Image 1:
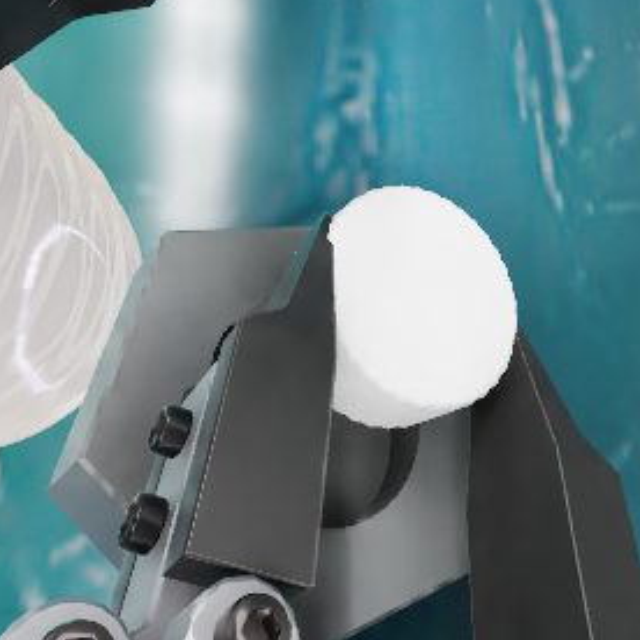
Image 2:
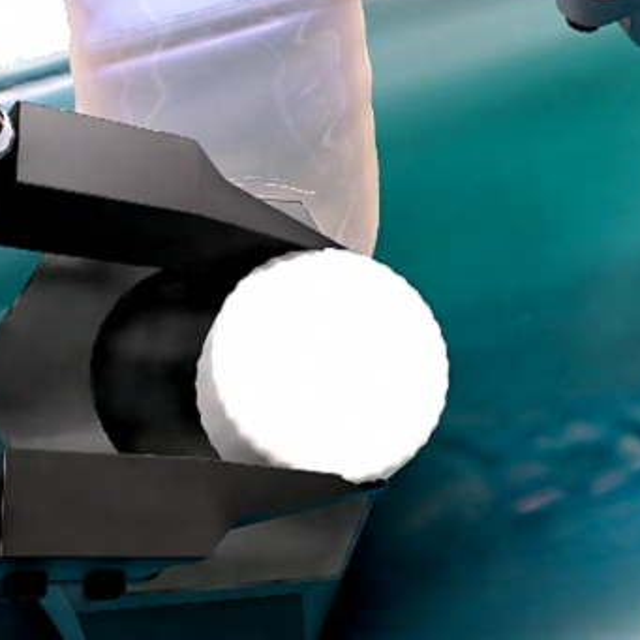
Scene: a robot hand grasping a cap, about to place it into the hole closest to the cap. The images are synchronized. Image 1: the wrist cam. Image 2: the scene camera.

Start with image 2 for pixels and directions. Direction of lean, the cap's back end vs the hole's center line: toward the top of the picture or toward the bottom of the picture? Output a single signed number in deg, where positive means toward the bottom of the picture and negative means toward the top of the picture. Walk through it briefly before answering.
Leading end at (311, 388)
10 mm back along its center line: (326, 368)
If it were straight, that would be at (335, 370)
The difference has a component of 0.3 px toward the top of the picture
At about 6.32 px/mm, that's 0.3 / 6.32 = 0.0 mm
Its back end leans asin(0.0 / 10) = 0° that way
Answer: 0
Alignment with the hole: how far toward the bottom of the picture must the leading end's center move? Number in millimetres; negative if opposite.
-2.5
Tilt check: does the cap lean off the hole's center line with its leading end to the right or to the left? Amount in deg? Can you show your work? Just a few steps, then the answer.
Leading end at (311, 388)
10 mm back along its center line: (326, 368)
If it were straight, that would be at (335, 370)
The difference has a component of 9.0 px to the left
At about 6.14 px/mm, that's 9.0 / 6.14 = 1.5 mm
Its back end leans asin(1.5 / 10) = 9° that way, so its leading end points to the right
Answer: right, 9°
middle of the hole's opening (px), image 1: (322, 399)
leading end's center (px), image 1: (380, 317)
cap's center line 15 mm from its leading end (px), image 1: (429, 289)
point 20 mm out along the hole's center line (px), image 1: (390, 352)
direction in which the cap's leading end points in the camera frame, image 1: [-0.55, 0.42, 0.72]
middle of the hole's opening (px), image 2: (212, 376)
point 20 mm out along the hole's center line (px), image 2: (252, 337)
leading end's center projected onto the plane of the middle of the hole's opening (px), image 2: (292, 402)
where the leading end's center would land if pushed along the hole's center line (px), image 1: (355, 337)
